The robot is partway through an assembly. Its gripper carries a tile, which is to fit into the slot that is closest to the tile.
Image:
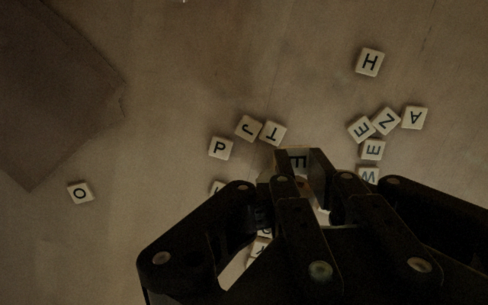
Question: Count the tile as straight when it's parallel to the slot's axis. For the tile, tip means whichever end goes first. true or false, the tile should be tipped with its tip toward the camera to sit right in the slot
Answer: true
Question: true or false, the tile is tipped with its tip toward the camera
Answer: false
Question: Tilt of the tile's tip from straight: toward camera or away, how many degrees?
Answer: Away, 7°
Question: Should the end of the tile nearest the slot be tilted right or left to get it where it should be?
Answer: left
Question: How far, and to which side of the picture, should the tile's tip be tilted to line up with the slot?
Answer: 15° to the left
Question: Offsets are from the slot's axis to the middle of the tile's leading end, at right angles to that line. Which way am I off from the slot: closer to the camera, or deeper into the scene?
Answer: Closer to the camera.
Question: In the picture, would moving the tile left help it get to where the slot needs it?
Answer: Yes
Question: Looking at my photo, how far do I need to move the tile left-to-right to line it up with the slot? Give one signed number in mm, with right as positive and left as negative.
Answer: -2.6 mm
